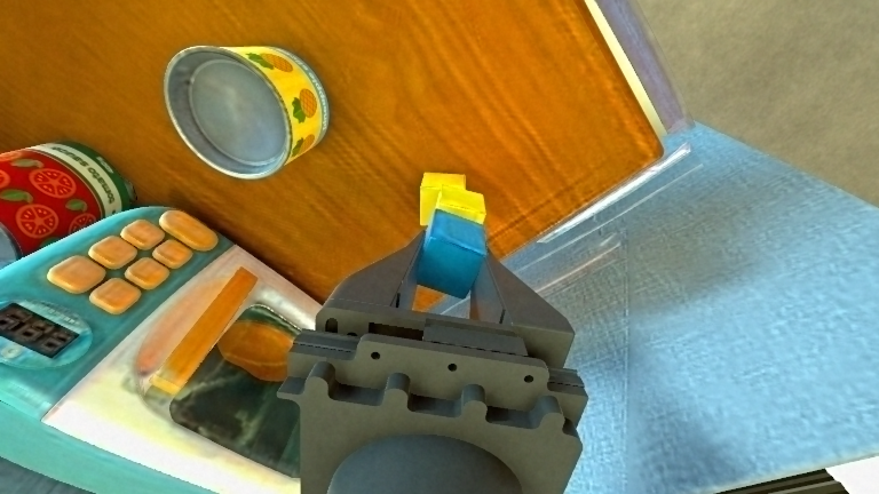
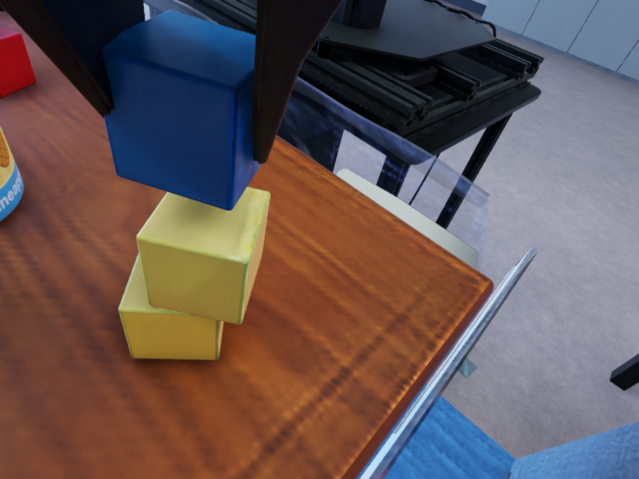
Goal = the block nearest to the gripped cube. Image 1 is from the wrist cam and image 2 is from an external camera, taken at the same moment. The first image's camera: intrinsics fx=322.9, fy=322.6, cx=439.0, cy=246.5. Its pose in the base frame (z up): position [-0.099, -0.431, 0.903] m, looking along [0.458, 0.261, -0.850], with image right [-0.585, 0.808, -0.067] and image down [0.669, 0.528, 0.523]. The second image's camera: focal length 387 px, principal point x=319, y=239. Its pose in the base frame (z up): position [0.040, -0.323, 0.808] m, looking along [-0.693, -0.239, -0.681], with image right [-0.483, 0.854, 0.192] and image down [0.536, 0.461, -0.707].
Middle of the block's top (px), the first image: x=455, y=231
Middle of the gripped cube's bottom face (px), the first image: x=450, y=238
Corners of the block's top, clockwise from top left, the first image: x=437, y=202, x=486, y=213, x=472, y=257, x=426, y=247
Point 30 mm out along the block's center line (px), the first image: x=454, y=259
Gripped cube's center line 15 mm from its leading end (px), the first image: x=449, y=253
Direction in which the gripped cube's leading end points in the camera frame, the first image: [0.07, -0.54, 0.84]
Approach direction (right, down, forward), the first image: [0.07, -0.52, 0.85]
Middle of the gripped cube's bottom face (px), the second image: x=201, y=162
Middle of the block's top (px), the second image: x=210, y=212
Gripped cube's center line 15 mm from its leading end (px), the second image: x=200, y=108
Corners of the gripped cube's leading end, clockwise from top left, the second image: x=114, y=176, x=178, y=121, x=272, y=150, x=231, y=213
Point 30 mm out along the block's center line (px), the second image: x=209, y=111
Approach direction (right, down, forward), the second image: [-0.19, 0.71, 0.68]
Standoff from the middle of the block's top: 14.0 mm
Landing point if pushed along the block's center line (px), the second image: x=202, y=204
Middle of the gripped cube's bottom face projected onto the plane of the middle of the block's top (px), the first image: x=451, y=226
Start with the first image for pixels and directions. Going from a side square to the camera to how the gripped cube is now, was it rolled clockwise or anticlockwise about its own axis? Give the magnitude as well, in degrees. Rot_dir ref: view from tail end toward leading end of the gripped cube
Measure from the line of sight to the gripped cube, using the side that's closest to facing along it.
17.2° clockwise
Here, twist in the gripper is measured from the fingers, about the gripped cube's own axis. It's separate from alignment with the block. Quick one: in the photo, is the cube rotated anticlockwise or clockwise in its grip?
It's rotated clockwise in its grip.
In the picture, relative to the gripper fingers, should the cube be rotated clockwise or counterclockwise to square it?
It should be rotated counterclockwise.
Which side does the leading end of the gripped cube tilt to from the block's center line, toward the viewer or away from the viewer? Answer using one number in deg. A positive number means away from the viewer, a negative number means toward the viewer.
-0.9
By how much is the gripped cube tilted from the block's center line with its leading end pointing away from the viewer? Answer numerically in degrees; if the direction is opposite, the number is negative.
-0.9
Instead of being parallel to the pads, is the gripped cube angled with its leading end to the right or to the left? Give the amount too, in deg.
0.2° right
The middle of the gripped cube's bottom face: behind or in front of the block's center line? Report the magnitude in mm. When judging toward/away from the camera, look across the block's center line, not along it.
3.0 mm in front
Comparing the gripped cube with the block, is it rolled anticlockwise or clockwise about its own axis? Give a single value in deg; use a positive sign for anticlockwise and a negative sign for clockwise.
-8.1
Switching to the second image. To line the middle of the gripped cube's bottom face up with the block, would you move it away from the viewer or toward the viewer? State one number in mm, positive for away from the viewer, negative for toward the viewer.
-3.3
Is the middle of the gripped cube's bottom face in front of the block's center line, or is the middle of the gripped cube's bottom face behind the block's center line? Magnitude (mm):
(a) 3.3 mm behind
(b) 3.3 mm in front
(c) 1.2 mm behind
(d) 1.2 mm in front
a
